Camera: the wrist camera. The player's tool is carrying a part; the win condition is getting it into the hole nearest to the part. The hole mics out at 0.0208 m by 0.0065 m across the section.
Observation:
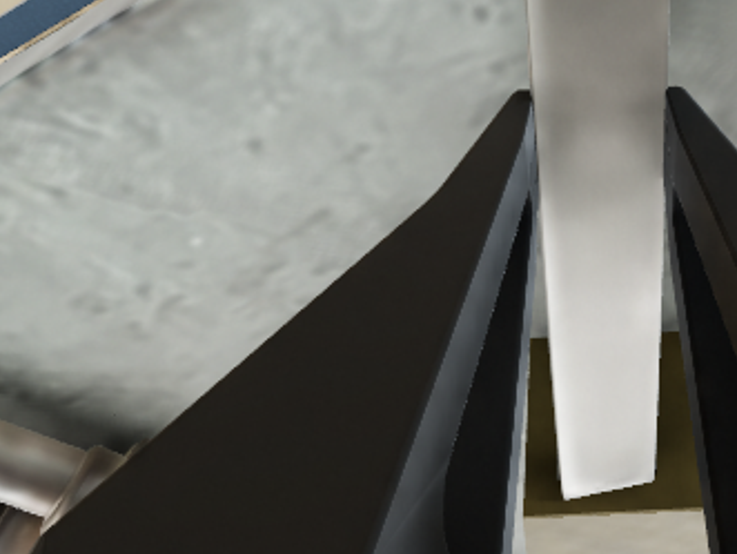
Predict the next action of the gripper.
Turn the part 8° clockwise, as seen from its back end. Move the part 3 mm away from the camera. Then guide it straight in.
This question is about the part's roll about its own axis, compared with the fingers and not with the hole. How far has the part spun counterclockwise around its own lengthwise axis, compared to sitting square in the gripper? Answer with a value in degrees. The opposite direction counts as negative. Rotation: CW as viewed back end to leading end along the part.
+10
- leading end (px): (607, 478)
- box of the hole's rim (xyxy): [556, 442, 657, 480]
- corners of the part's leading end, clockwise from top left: (559, 475), (648, 456), (654, 482), (563, 501)
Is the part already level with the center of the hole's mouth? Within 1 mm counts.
yes
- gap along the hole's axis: 0 mm
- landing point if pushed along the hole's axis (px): (607, 478)
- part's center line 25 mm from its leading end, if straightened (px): (605, 402)
